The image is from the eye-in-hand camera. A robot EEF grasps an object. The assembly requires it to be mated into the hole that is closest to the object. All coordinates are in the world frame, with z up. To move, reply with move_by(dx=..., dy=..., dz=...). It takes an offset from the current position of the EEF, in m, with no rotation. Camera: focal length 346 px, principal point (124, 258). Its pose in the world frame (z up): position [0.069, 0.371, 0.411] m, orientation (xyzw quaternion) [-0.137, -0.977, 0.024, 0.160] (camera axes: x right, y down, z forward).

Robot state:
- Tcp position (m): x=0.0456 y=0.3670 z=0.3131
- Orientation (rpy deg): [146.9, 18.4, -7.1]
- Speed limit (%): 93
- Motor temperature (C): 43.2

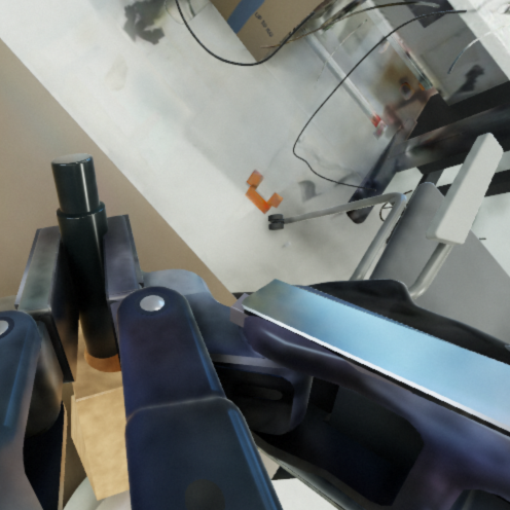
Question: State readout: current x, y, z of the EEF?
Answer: x=0.0456 y=0.3670 z=0.3131
